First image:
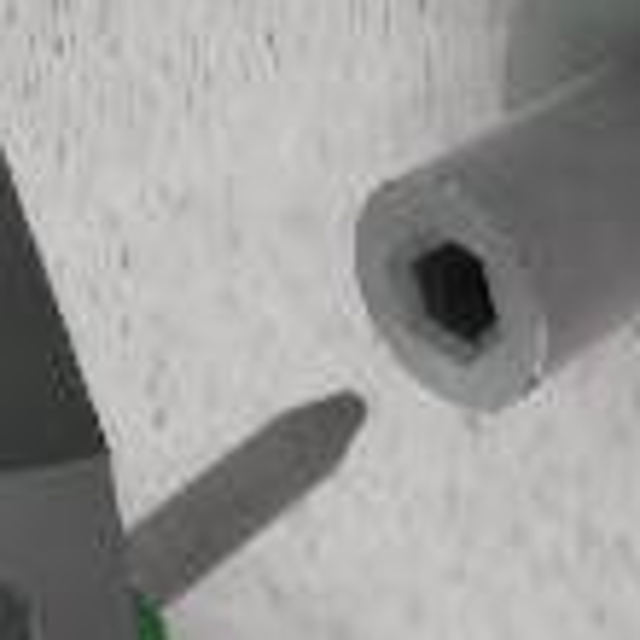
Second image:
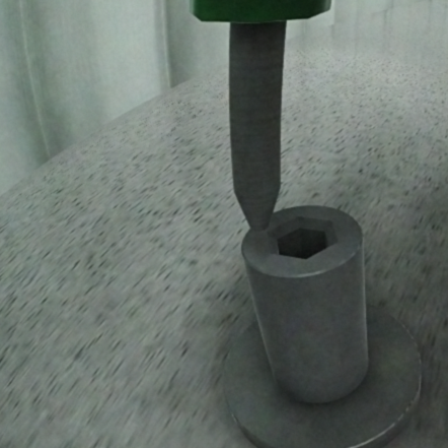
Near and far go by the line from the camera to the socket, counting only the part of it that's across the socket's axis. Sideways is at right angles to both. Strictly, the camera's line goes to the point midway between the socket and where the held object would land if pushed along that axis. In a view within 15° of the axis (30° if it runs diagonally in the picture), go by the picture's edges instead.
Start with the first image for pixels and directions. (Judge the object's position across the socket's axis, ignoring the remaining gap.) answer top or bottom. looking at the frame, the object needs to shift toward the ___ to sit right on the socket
top
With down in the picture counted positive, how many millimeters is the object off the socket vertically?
4.2 mm
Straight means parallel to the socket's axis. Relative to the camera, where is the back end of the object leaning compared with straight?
Toward the camera
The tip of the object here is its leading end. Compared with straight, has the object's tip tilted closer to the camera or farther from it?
Farther from the camera.
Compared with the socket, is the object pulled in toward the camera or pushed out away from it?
Pushed out
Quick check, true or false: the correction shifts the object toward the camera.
True
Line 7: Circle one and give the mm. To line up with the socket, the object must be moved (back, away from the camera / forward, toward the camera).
Forward, toward the camera, 8.6 mm
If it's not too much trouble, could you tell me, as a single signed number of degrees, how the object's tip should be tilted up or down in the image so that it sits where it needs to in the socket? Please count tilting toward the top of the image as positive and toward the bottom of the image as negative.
-5°
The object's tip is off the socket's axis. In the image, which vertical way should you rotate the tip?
Down
